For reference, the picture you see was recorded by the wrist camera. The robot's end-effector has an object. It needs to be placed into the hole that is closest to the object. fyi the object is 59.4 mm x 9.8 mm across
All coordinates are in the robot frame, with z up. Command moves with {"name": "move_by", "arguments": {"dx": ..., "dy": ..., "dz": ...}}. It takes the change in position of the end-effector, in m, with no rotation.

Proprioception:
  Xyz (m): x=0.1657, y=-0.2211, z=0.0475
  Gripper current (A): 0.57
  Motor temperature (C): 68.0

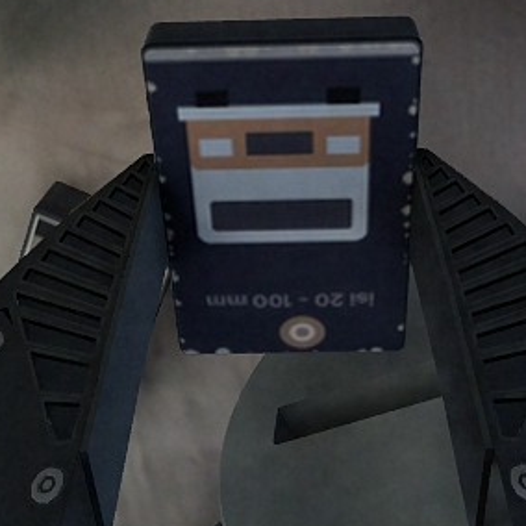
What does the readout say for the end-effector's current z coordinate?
0.0475

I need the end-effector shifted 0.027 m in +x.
{"name": "move_by", "arguments": {"dx": 0.0270, "dy": 0.0000, "dz": 0.0000}}
